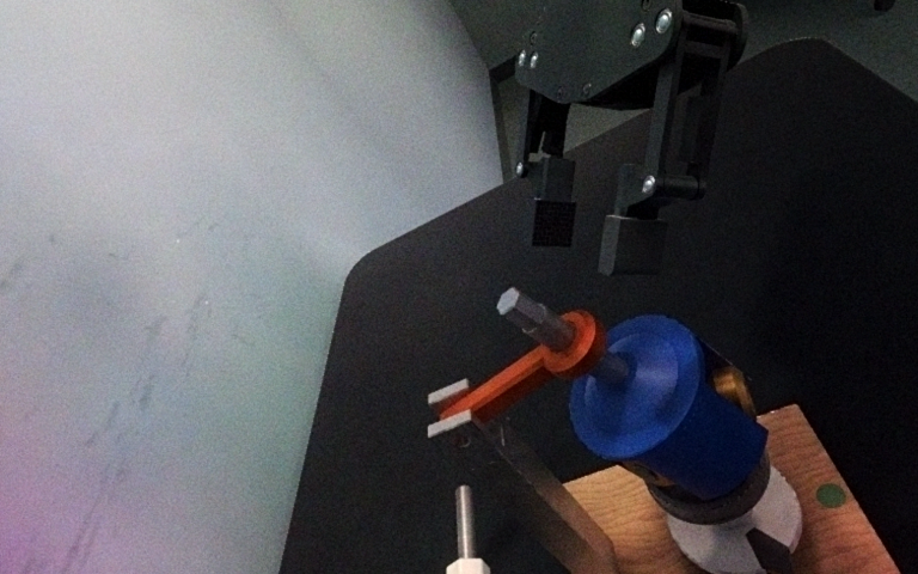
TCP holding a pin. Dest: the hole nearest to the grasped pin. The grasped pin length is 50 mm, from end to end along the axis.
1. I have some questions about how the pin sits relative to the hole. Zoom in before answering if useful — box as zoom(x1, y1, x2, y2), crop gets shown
zoom(390, 370, 580, 560)
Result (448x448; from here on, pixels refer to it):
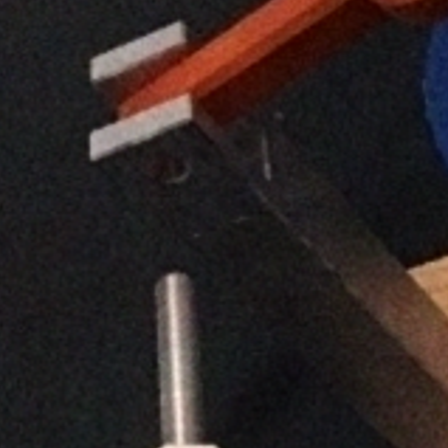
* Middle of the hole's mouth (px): (169, 169)
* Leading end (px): (175, 280)
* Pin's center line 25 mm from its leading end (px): (183, 441)
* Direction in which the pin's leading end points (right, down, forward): [-0.04, -0.64, 0.76]
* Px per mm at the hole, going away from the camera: 3.5
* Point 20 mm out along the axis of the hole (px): (173, 274)
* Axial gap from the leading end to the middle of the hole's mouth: 26 mm
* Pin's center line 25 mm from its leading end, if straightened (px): (181, 441)
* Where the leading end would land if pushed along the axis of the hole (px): (169, 142)

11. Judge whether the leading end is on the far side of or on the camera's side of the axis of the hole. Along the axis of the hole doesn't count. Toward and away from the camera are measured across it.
Camera's side

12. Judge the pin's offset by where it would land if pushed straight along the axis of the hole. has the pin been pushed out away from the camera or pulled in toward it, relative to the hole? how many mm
pulled in toward the camera, 7 mm

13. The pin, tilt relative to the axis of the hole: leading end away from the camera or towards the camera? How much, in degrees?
Towards, 1°
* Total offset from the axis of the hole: 7 mm
